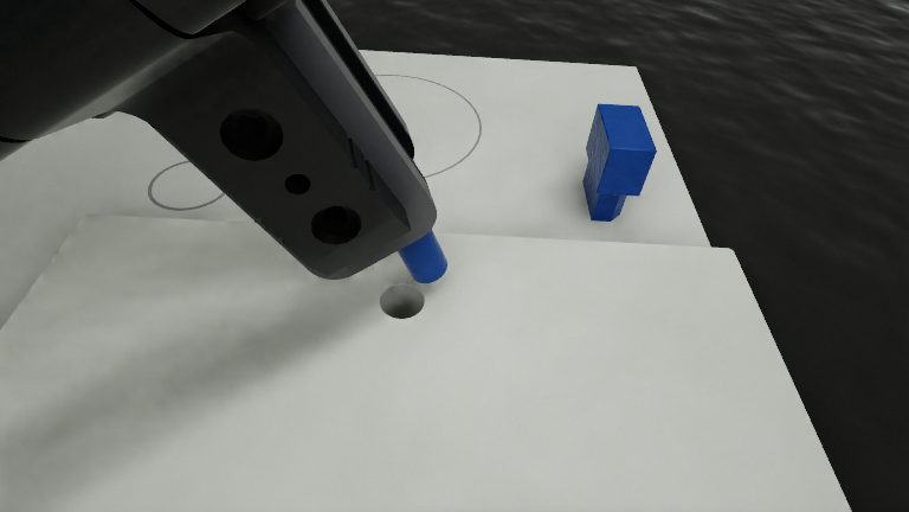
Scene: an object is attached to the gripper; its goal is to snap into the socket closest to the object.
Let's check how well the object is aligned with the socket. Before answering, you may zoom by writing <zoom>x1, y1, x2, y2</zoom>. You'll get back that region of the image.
<zoom>340, 220, 490, 370</zoom>
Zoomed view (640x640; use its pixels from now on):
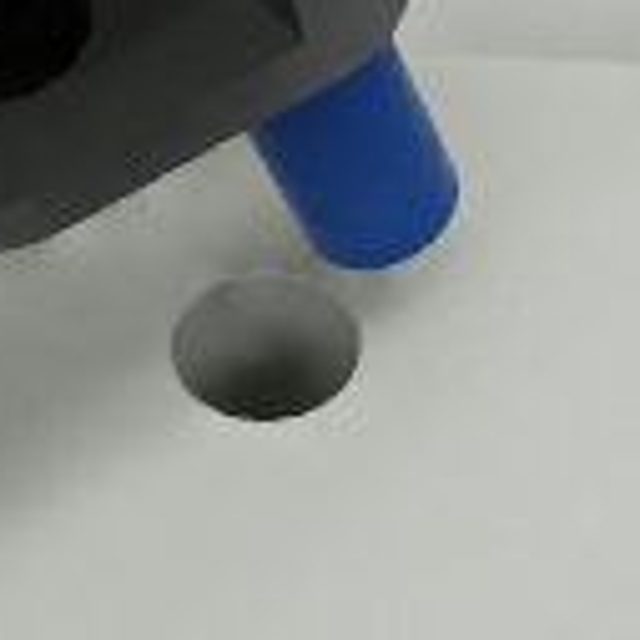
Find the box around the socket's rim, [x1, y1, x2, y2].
[172, 270, 358, 416]
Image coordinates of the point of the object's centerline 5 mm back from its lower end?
(350, 144)
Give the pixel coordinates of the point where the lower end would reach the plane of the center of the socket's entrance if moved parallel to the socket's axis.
(381, 279)
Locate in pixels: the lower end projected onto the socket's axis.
(264, 269)
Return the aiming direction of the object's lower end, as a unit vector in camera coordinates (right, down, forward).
[0.27, 0.58, 0.76]
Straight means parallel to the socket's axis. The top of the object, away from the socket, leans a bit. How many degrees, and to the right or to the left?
19° to the left
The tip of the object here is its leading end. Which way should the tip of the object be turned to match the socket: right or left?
Left
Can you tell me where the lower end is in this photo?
(383, 207)
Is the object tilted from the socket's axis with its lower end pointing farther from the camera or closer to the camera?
farther
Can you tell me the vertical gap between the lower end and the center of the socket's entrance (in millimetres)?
5.3
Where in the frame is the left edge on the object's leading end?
(306, 223)
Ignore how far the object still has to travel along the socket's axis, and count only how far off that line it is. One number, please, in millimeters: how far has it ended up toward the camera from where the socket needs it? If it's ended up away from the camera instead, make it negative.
-3.8 mm
